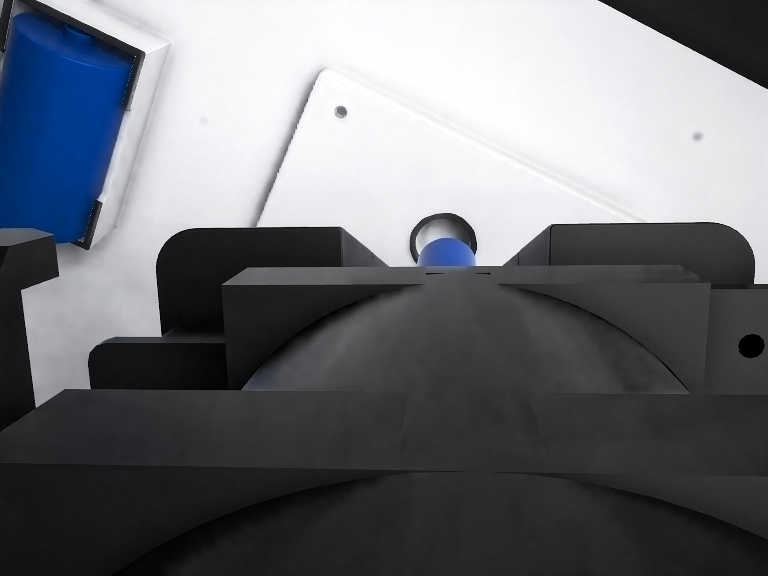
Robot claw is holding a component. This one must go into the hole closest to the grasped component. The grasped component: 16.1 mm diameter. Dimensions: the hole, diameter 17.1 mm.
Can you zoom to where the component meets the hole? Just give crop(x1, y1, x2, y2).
crop(380, 150, 550, 320)
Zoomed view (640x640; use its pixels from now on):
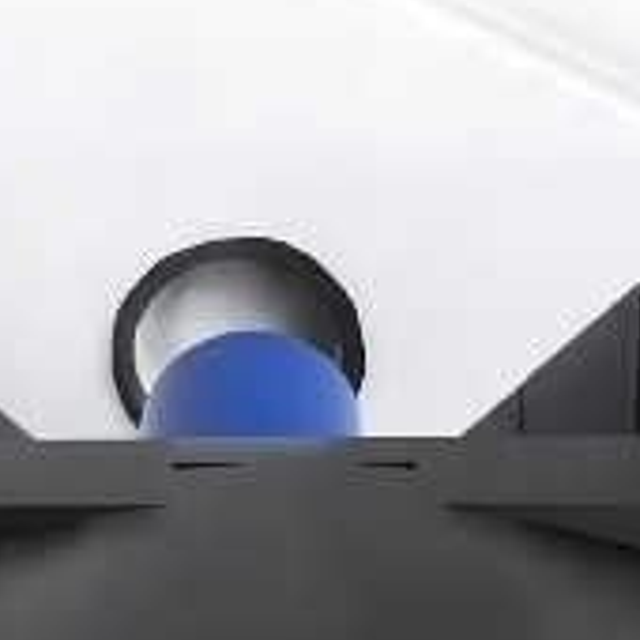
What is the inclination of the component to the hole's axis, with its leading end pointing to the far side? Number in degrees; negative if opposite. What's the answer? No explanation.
0.5
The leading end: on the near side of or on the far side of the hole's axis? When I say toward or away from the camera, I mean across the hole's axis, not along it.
near side
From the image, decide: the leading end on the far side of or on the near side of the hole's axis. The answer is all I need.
near side
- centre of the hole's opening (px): (237, 355)
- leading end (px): (251, 429)
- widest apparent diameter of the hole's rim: 208 px
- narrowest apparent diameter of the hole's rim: 189 px
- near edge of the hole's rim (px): (242, 258)
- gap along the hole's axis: 25.9 mm
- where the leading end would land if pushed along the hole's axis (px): (258, 295)
